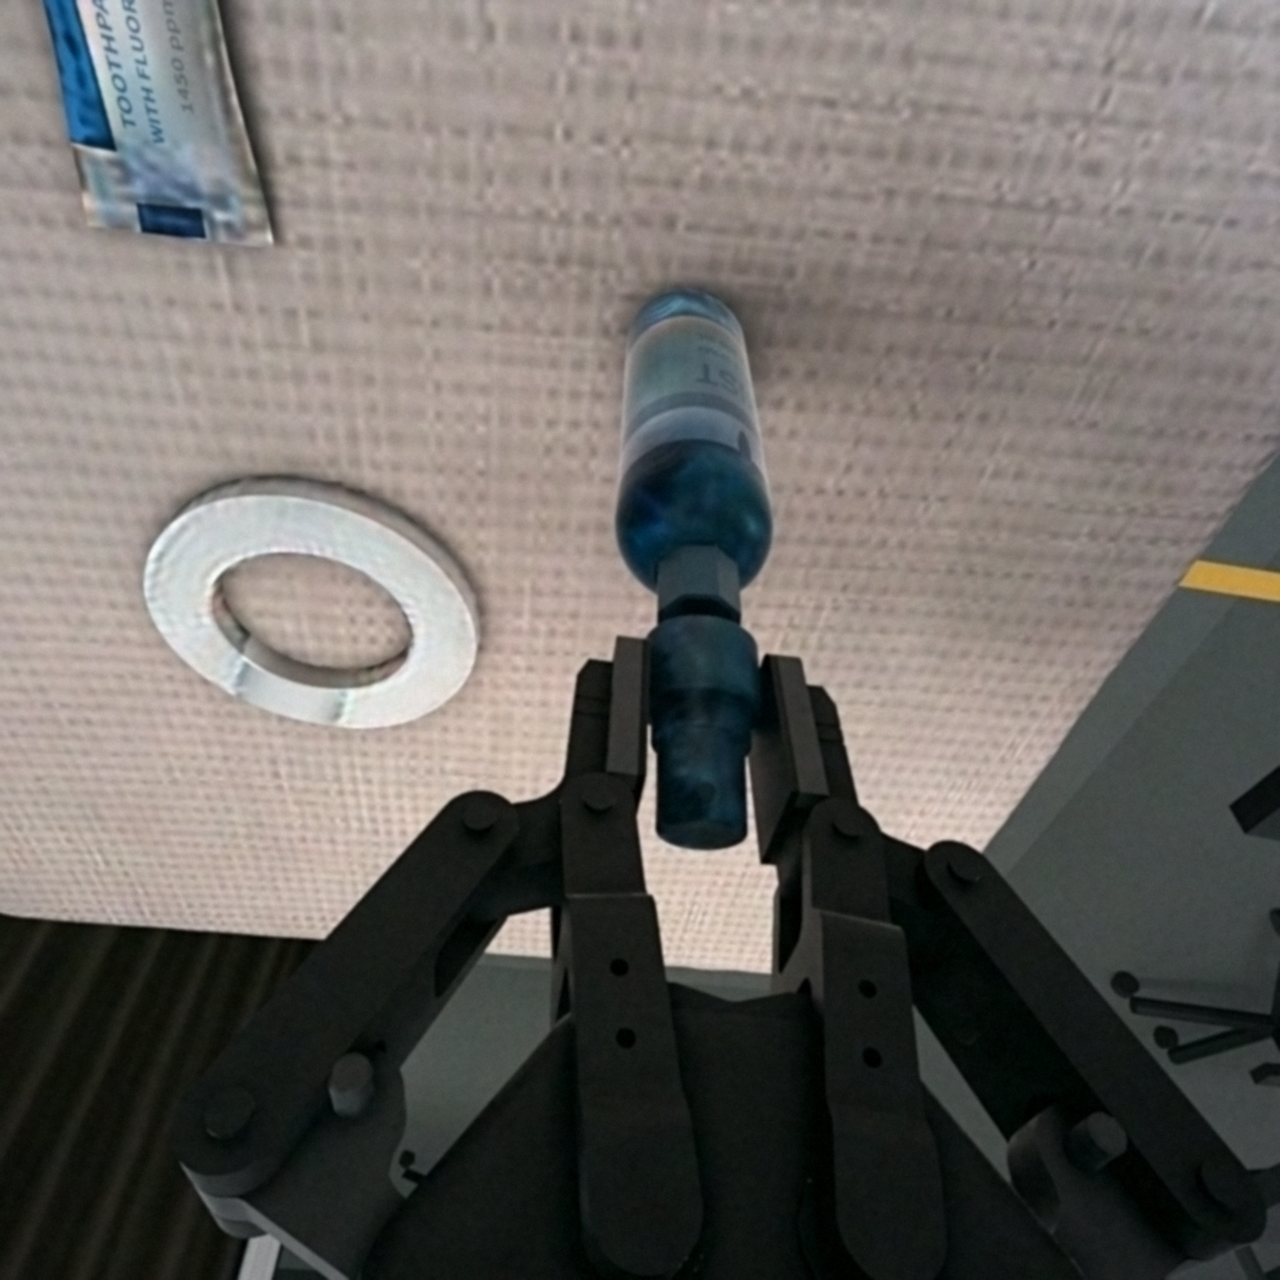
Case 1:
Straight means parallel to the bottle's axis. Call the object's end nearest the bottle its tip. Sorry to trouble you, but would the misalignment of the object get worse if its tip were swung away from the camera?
No

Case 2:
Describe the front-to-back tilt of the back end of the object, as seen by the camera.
Leaning away from the camera

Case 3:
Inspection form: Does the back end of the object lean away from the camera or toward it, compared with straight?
The back end leans 12° away from the camera.

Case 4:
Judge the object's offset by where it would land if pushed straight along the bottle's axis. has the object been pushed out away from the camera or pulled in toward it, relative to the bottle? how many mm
pushed out away from the camera, 2.3 mm

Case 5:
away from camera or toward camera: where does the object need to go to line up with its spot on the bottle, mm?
toward camera, 2.3 mm

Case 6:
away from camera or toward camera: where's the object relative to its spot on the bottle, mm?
away from camera, 2.3 mm

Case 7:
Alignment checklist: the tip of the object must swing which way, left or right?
left
